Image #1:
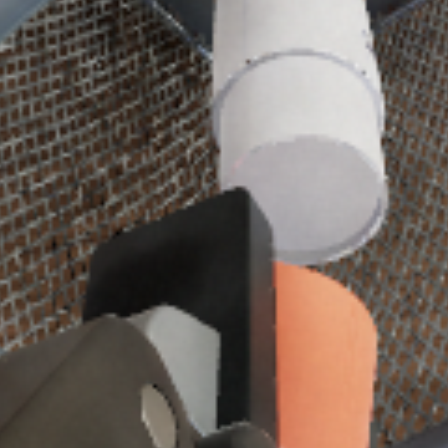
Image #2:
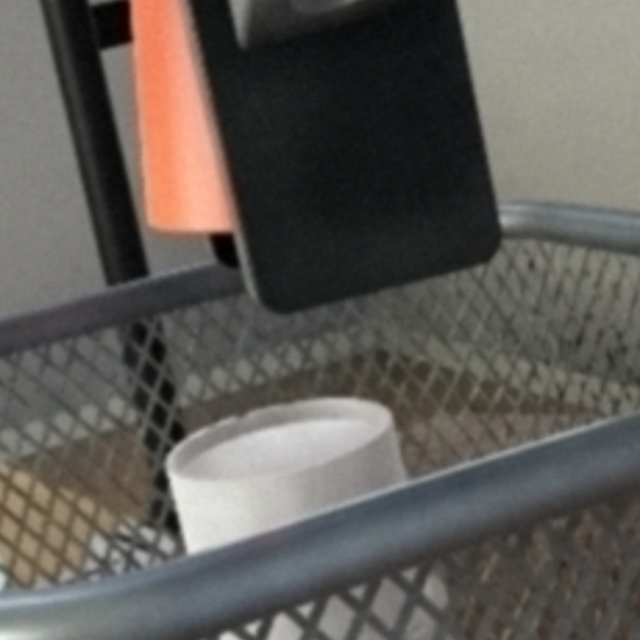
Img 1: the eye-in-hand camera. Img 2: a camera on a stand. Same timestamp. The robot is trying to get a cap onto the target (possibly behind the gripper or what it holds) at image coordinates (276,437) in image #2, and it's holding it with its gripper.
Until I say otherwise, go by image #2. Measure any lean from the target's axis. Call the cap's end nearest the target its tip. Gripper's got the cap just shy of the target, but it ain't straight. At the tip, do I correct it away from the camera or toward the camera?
Away
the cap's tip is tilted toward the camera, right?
yes
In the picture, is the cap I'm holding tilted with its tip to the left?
Yes
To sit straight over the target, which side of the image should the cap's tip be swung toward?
Right
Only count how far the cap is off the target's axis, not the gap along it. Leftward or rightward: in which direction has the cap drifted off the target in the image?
Rightward
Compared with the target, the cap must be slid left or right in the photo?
Left
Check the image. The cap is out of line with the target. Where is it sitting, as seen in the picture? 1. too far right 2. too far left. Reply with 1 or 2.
1
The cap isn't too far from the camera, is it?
Yes, it is.
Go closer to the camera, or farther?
Closer.
